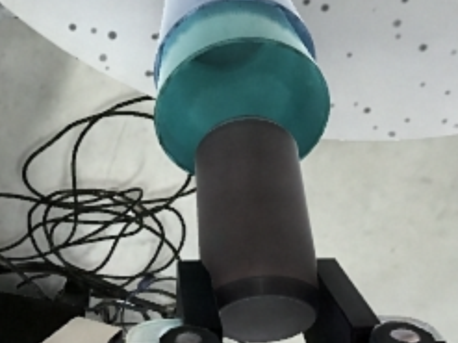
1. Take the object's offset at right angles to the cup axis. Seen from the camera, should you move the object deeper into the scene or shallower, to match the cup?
Shallower
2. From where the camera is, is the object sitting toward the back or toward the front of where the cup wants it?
back
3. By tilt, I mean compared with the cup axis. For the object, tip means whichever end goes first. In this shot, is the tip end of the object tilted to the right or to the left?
It's tilted to the right.
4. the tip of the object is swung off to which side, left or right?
right
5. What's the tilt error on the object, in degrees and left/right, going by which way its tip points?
3° right
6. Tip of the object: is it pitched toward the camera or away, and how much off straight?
Toward, 12°
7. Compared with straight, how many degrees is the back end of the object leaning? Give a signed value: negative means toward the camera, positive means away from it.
+12°
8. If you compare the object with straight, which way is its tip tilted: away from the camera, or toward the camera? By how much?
Toward the camera, 12 degrees
